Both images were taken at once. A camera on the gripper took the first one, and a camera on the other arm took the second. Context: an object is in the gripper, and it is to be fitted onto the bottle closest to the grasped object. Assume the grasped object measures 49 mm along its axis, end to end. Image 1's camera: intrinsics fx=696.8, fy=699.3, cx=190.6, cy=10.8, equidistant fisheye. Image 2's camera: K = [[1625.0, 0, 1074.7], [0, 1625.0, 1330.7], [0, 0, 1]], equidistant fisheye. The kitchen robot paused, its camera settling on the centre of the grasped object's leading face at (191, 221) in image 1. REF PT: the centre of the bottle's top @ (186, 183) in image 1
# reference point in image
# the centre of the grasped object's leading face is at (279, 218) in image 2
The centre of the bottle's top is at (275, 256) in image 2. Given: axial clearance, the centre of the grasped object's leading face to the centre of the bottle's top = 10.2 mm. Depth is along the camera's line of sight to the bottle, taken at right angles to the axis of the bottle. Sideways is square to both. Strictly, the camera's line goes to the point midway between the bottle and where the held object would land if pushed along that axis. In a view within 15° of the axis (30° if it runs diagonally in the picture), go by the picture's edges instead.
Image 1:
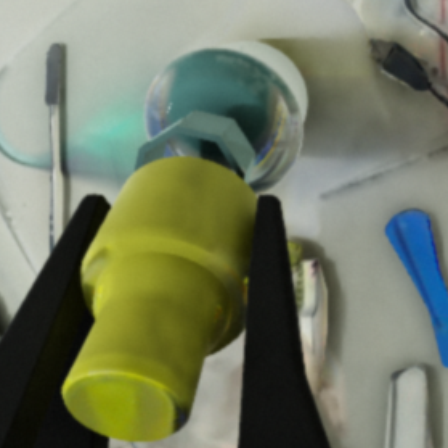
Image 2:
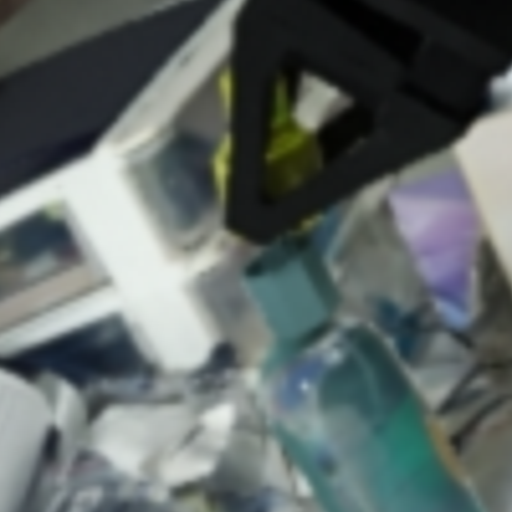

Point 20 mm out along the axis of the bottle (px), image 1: (164, 210)
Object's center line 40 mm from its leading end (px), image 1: (139, 367)
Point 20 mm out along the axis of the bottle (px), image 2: (247, 202)
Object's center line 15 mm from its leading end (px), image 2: (270, 174)
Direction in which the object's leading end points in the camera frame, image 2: [-0.14, 0.38, 0.91]
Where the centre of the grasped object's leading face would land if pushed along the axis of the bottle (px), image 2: (293, 246)
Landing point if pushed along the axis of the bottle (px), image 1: (200, 206)
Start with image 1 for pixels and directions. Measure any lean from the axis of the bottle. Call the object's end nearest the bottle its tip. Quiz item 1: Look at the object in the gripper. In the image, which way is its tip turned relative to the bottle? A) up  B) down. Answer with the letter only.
A
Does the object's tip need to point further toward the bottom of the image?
Yes
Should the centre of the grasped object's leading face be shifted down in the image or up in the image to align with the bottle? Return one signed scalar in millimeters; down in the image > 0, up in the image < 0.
-4.8
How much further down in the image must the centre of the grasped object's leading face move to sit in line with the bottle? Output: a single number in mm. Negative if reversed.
-4.8
